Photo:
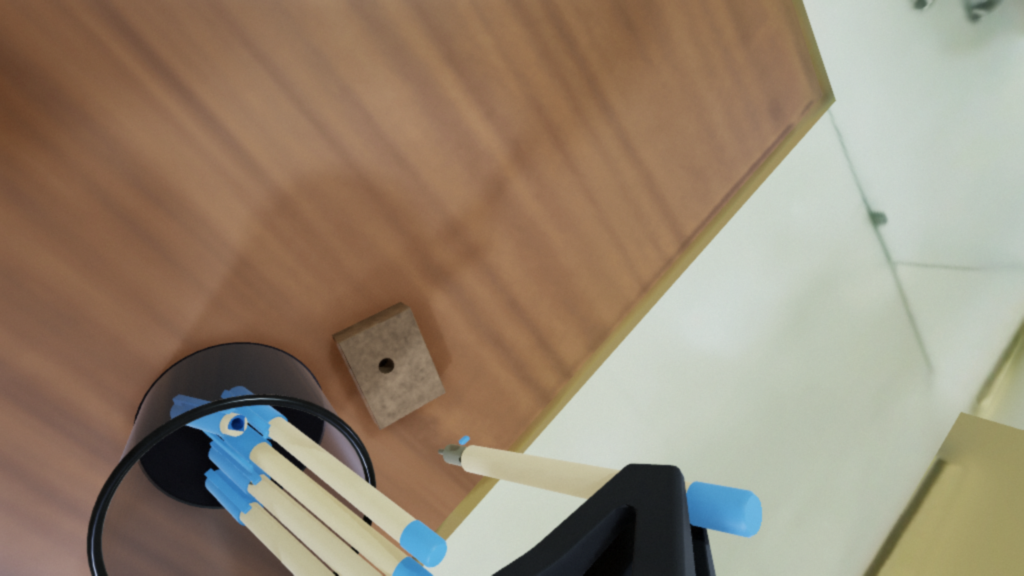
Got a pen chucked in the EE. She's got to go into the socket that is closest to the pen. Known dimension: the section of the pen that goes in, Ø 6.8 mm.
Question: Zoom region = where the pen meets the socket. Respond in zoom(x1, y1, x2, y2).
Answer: zoom(330, 310, 540, 520)
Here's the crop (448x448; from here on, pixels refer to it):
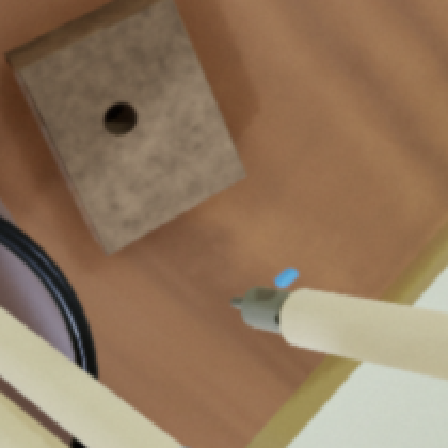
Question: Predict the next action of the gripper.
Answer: Tilt the pen's back end 14.8 deg left and 13.2 deg down in the image, pivoting on its leading end. Shift the pen 6.4 mm right and 5.4 mm up in the image. Then slide it straight in.
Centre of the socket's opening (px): [120, 119]
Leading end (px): [232, 300]
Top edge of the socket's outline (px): [119, 102]
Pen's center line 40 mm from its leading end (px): [388, 332]
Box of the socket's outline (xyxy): [103, 102, 137, 135]
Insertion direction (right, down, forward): [-0.48, -0.15, 0.87]
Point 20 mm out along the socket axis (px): [145, 143]
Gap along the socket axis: 91.2 mm
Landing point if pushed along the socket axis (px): [95, 144]
